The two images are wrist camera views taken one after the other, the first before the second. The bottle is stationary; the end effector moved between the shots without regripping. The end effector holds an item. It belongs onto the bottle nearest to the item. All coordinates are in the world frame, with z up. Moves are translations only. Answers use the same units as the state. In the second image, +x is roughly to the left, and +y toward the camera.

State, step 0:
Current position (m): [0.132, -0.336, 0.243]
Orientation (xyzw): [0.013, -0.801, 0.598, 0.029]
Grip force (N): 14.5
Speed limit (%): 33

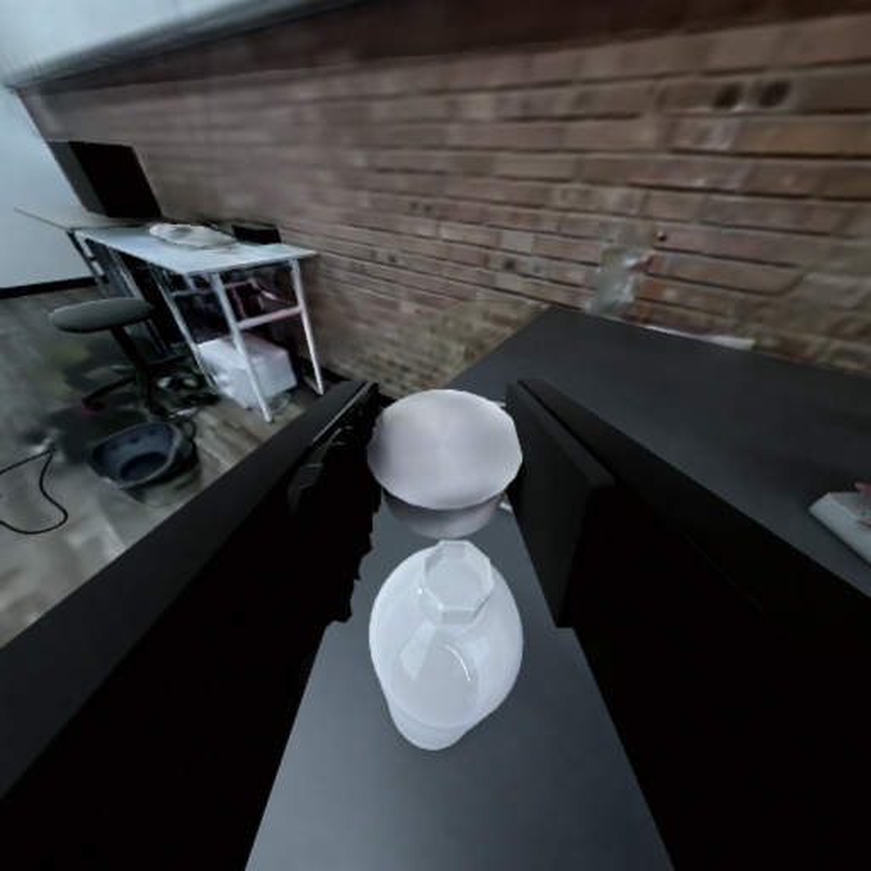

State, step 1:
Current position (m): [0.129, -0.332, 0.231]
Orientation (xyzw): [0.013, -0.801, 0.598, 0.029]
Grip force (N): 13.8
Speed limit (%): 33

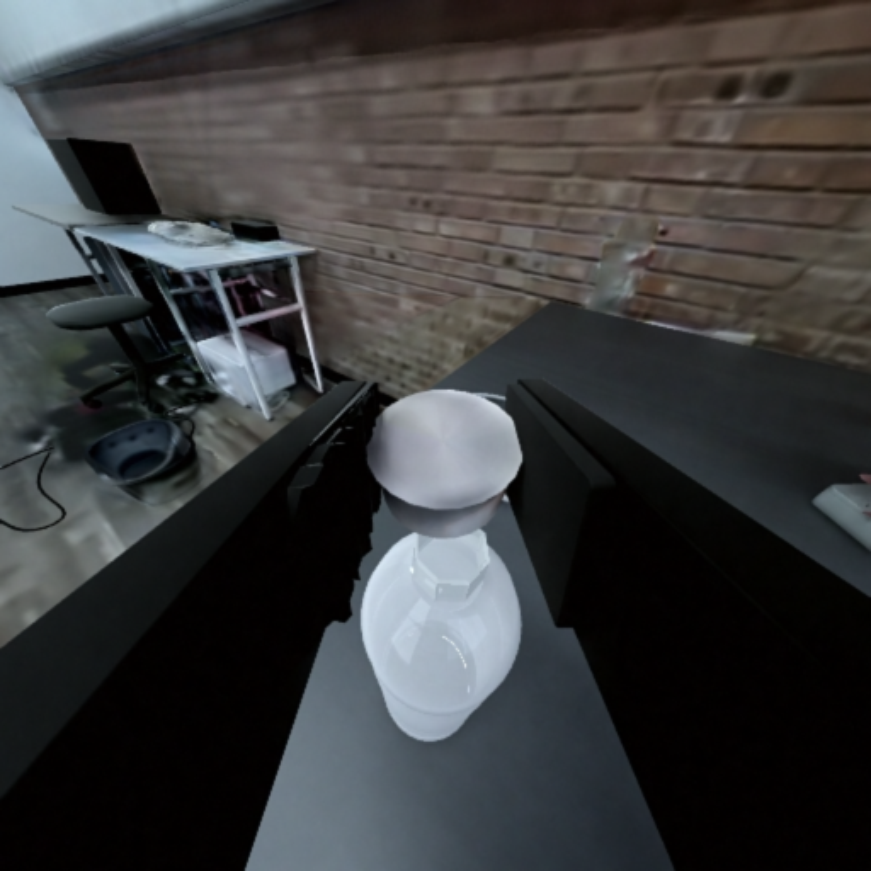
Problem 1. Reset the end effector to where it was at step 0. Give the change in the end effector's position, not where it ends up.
[0.003, -0.004, 0.012]
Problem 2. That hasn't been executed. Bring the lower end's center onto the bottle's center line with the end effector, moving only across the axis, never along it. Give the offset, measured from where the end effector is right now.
[-0.005, 0.001, 0.000]
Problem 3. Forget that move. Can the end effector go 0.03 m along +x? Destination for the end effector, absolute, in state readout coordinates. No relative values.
[0.159, -0.332, 0.231]
